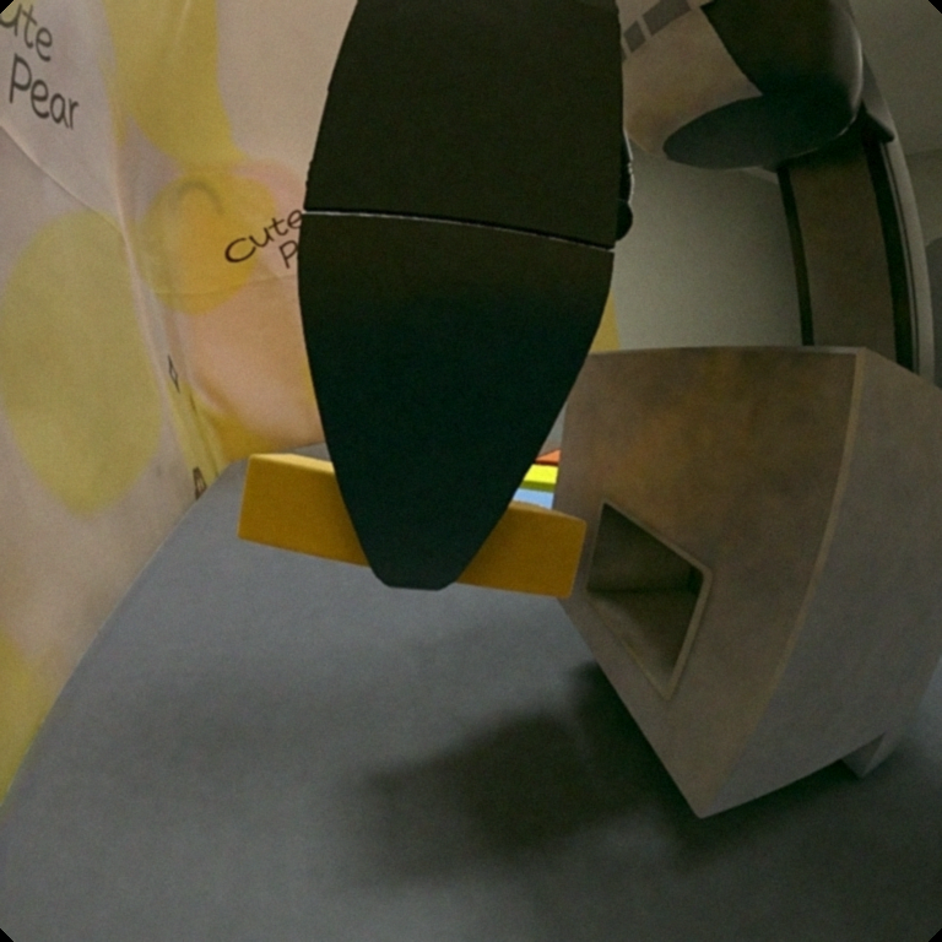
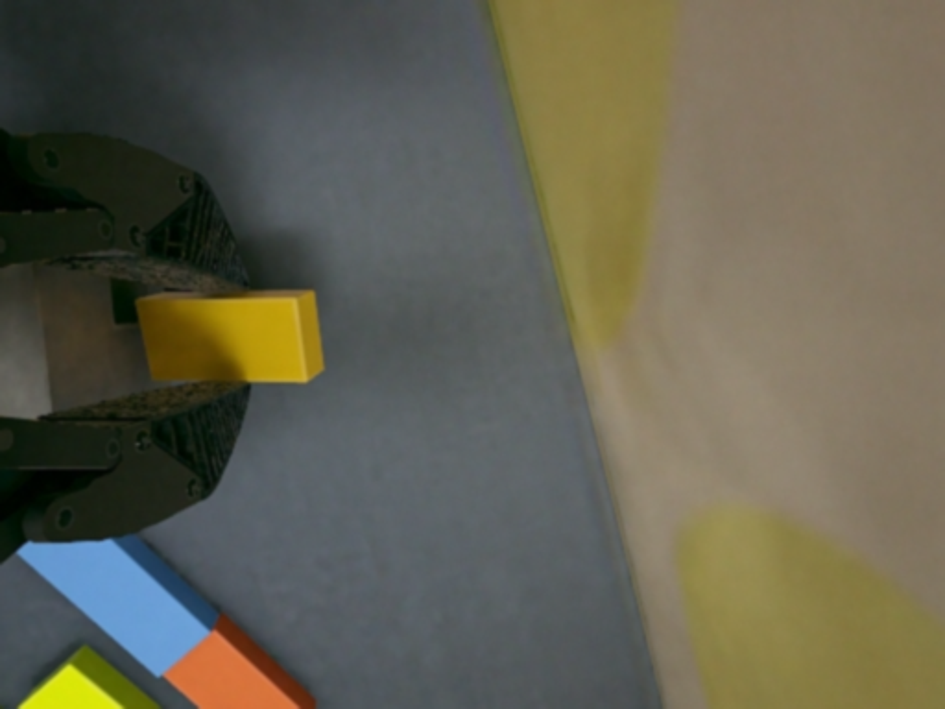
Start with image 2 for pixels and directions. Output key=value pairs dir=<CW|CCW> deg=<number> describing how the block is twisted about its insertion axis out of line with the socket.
dir=CCW deg=11
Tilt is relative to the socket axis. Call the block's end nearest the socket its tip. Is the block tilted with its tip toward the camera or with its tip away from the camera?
It's tilted 7° with its tip away from the camera.
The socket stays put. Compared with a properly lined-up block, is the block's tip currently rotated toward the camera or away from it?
The tip is rotated 7° away from the camera.
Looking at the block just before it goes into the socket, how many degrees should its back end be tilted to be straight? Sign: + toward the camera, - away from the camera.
-7°
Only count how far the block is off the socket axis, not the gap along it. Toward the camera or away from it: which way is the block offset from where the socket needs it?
Away
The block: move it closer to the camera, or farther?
Closer
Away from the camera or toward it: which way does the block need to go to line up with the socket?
toward
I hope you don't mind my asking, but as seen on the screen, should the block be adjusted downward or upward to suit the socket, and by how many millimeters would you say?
Upward, 21 mm
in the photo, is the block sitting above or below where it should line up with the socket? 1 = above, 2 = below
2
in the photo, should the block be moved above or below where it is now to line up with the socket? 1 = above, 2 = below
1
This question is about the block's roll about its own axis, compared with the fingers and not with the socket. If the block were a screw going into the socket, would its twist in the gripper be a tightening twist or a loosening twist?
It would be a loosening twist of 14 degrees.
